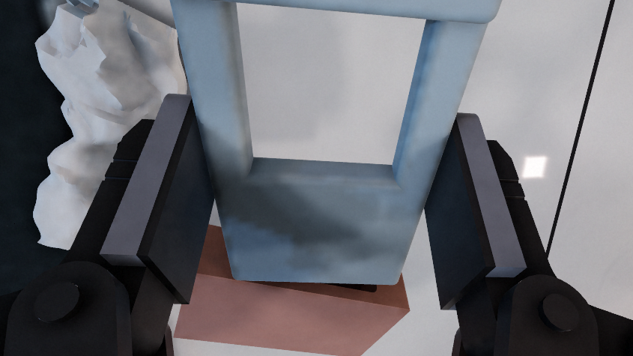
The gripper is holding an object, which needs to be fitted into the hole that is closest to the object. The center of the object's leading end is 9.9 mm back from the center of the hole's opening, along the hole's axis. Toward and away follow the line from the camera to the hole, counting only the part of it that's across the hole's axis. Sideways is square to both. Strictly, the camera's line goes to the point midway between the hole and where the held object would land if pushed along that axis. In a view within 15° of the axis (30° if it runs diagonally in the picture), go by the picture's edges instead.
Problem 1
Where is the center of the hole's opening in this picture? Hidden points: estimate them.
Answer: (308, 267)
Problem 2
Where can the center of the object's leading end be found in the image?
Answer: (316, 274)
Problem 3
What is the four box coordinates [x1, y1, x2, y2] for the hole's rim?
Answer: [228, 239, 377, 293]
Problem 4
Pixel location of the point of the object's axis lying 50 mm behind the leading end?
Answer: (325, 138)
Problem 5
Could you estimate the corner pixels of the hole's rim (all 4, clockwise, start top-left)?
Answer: (233, 239), (373, 268), (377, 293), (228, 266)
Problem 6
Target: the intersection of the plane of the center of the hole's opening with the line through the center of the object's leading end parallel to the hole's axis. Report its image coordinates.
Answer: (306, 290)
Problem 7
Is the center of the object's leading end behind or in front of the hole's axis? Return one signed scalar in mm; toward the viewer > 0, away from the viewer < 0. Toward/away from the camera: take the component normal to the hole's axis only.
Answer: 8.6
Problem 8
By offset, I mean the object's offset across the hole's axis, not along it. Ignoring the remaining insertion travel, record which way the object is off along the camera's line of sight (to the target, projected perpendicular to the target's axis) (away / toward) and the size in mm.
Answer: Toward, 8.6 mm
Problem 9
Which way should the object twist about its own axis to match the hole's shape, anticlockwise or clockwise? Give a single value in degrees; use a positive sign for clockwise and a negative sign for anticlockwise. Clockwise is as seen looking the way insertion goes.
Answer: -3
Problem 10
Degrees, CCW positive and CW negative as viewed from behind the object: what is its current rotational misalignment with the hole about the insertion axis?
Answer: -3°
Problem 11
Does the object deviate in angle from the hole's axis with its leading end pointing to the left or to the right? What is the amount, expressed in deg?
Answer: Right, 17°
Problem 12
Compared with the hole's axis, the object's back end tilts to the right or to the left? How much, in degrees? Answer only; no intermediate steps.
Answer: Left, 17°
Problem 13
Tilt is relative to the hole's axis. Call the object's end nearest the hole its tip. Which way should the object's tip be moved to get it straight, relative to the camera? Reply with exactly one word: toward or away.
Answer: toward
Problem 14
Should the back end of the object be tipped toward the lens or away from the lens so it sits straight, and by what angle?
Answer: Away from the lens, 9°
